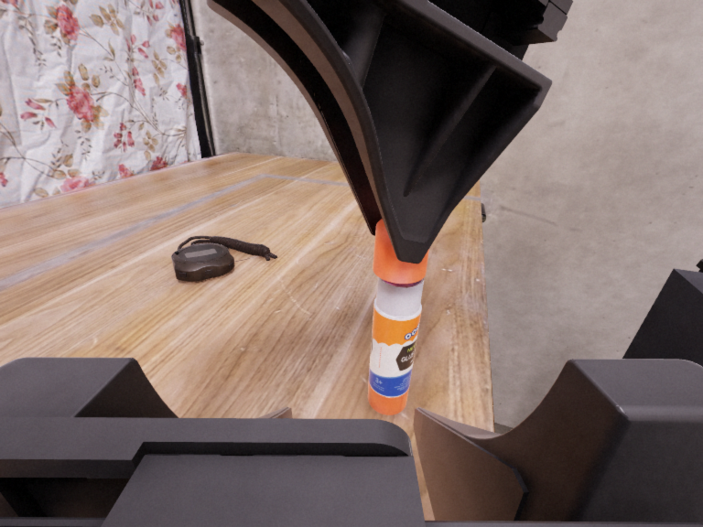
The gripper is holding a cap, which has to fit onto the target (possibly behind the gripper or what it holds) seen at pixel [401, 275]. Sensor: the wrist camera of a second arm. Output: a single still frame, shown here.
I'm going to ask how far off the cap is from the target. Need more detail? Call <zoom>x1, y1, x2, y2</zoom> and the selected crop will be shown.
<zoom>330, 230, 430, 330</zoom>
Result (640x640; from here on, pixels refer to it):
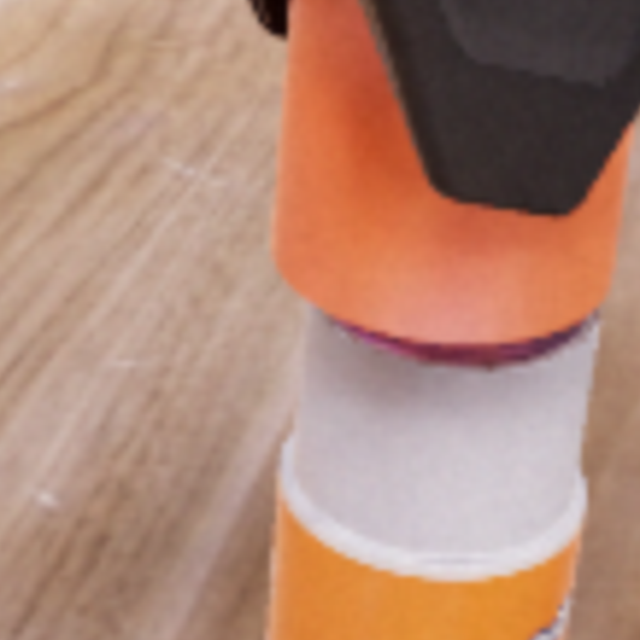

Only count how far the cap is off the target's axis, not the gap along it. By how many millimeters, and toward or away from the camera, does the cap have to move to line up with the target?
6 mm away from the camera.

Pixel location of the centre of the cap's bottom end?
(439,255)

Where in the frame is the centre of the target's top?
(453,291)

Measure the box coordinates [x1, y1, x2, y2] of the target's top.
[305, 222, 603, 369]

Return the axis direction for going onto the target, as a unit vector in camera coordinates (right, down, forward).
[-0.03, 0.88, 0.47]

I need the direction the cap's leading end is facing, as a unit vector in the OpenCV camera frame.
[-0.03, 0.87, 0.49]

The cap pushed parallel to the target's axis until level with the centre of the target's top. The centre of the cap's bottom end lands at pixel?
(432,325)

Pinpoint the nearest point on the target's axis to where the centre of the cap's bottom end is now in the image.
(460,223)
